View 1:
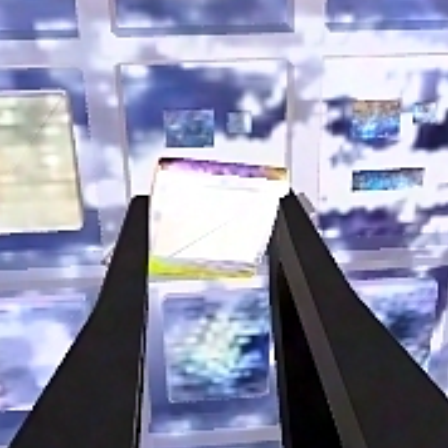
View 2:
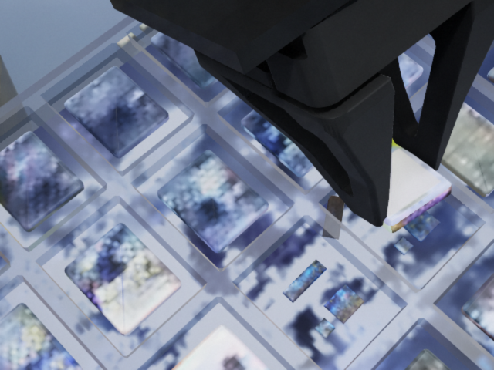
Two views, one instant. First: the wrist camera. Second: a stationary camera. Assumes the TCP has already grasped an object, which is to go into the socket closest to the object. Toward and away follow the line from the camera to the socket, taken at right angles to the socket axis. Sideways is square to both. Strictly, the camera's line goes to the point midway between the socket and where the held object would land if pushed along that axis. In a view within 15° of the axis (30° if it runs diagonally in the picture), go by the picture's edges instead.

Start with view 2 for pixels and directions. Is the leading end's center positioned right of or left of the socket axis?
left

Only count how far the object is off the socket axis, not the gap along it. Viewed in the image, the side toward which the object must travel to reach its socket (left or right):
Right

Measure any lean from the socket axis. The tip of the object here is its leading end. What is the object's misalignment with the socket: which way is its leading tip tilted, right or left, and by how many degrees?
Right, 21 degrees

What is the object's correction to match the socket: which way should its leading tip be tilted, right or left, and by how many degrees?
Left, 21 degrees

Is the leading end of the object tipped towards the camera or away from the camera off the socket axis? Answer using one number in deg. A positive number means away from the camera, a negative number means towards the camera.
-7

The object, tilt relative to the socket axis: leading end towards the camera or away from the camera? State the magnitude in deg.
7° towards

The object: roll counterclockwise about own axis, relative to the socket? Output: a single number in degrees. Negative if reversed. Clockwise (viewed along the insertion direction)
-11

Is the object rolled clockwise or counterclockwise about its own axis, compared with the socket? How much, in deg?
11° clockwise

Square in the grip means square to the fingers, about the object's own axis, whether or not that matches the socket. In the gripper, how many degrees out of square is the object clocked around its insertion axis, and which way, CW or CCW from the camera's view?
7° CW

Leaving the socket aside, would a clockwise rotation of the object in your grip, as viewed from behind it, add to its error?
Yes

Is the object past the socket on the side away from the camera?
Yes

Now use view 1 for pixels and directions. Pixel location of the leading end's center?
[209, 212]

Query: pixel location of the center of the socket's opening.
[208, 166]

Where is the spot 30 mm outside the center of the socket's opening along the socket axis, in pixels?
[216, 233]

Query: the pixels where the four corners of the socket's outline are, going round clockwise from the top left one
[113, 64], [294, 59], [290, 254], [131, 263]

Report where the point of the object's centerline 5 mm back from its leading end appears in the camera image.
[210, 231]

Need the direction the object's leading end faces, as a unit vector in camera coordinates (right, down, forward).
[-0.11, -0.74, 0.67]

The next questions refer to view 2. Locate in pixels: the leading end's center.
[392, 188]

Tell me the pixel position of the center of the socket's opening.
[401, 212]

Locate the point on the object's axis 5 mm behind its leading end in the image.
[390, 178]

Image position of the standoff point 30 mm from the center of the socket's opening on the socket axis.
[420, 172]

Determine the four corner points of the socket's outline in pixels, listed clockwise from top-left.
[318, 202], [385, 139], [486, 222], [419, 292]

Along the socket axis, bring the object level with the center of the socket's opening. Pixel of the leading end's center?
[388, 198]

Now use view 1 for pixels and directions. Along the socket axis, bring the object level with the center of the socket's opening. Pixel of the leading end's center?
[207, 195]

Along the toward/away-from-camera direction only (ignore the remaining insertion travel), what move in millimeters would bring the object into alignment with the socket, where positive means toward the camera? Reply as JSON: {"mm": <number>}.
{"mm": 6.8}

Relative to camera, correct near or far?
Near
